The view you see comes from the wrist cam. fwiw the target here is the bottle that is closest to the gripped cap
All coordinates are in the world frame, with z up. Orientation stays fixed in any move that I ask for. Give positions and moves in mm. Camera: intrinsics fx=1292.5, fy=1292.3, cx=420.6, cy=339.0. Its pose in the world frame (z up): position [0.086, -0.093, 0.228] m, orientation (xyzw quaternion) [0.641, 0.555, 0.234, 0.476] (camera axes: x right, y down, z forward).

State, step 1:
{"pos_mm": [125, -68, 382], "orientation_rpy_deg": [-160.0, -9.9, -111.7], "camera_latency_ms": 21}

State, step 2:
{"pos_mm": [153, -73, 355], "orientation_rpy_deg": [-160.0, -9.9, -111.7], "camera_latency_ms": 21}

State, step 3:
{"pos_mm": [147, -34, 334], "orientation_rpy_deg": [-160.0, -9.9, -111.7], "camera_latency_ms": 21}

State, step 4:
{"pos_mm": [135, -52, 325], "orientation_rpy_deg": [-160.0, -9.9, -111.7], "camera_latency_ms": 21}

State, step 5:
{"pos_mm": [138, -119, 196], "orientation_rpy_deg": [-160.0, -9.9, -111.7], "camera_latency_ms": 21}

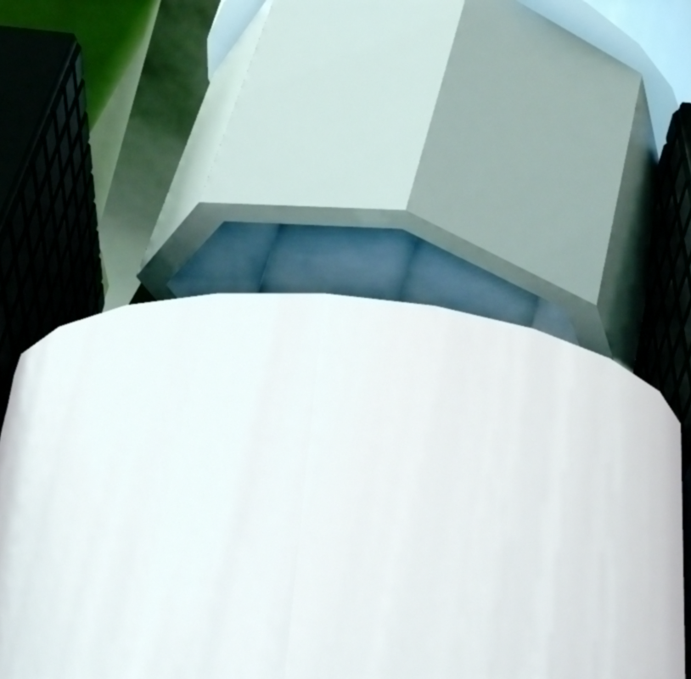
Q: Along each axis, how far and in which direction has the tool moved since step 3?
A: [-9, -85, -138]

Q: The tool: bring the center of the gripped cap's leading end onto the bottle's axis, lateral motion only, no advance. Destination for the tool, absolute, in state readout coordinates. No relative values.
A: [140, -119, 196]
